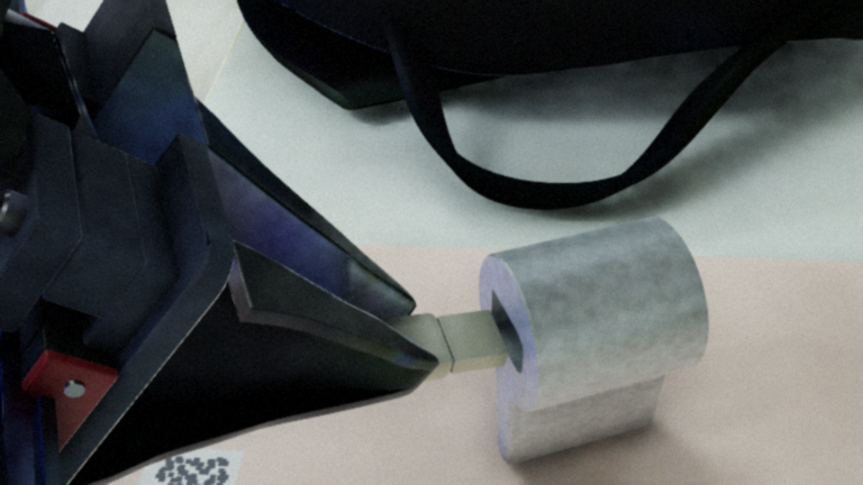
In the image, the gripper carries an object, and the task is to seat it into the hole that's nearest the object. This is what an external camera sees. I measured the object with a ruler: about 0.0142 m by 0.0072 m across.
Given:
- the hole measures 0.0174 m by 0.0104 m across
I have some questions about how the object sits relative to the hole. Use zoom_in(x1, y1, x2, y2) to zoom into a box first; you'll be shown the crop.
zoom_in(390, 260, 580, 450)
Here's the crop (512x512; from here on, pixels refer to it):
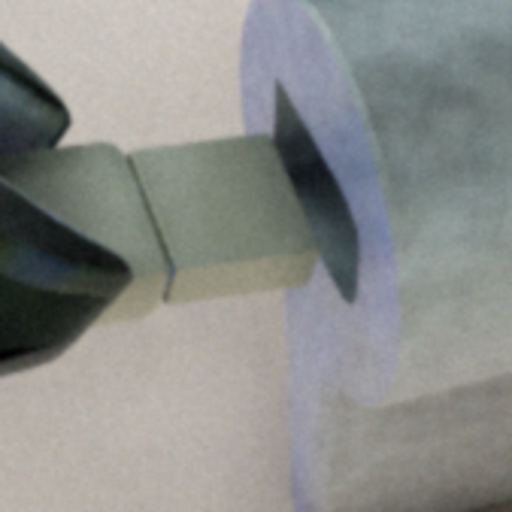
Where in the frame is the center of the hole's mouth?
[314, 195]
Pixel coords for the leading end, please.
[290, 207]
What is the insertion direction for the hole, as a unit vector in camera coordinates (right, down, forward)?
[0.95, -0.21, 0.24]
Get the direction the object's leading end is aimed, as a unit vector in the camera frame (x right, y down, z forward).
[0.94, -0.10, 0.33]
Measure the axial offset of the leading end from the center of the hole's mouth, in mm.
2.3 mm
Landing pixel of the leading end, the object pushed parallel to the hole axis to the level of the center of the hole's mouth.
[319, 200]
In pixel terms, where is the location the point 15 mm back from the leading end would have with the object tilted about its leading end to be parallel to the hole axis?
[105, 254]
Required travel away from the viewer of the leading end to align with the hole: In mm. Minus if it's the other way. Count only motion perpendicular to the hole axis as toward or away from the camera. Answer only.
0.8
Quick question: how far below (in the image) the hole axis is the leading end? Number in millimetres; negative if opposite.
0.4
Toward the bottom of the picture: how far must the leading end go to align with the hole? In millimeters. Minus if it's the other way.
-0.4
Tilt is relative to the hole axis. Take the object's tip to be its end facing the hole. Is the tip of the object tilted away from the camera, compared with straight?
Yes
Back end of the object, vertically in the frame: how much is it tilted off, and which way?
5.8°, up
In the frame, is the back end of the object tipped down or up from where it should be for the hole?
up
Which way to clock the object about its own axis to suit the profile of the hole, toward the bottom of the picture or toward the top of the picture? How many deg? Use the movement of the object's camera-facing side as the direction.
up, 8.3 deg
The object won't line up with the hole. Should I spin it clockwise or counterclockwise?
Spin it 8.3° counterclockwise.
